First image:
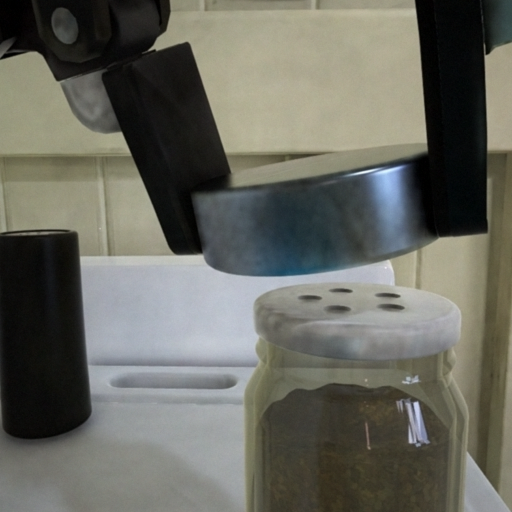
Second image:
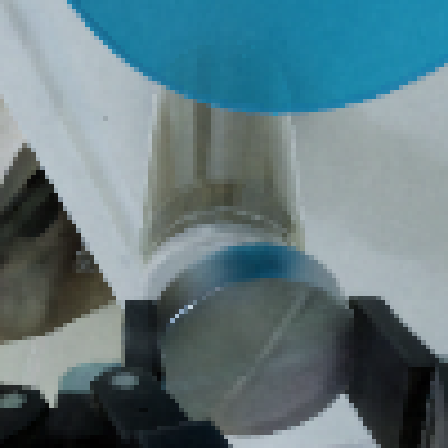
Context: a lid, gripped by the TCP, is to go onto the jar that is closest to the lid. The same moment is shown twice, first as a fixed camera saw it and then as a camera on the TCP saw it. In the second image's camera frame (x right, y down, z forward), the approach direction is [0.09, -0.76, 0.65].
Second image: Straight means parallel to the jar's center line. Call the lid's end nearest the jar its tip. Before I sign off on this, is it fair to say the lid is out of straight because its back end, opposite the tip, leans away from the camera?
No
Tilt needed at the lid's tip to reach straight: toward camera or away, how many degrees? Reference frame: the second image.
Toward, 9°
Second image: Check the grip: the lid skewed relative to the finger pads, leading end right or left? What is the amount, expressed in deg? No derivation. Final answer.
0°
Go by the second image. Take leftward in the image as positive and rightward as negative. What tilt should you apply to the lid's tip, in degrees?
-7°
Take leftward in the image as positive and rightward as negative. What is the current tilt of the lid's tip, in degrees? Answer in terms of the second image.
7°
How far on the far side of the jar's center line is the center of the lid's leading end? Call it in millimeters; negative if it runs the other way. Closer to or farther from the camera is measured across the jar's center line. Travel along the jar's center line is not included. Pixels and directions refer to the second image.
-2.7
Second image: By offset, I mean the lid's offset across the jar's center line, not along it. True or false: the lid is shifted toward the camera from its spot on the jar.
True
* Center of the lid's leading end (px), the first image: [321, 239]
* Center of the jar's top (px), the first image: [352, 299]
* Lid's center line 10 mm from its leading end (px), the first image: [313, 186]
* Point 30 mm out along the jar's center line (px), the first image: [355, 140]
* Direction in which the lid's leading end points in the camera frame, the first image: [0.18, 0.95, 0.24]
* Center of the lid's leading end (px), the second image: [246, 326]
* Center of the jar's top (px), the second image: [221, 299]
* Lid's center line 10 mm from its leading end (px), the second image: [253, 354]
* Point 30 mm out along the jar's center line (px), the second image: [222, 396]
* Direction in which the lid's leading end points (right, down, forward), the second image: [-0.02, -0.64, 0.77]
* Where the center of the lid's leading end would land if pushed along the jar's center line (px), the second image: [245, 290]
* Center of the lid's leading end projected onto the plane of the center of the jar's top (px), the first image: [320, 300]
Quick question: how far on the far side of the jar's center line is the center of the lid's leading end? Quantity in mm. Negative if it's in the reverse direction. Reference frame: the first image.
-1.9
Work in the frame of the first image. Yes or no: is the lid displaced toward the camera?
Yes
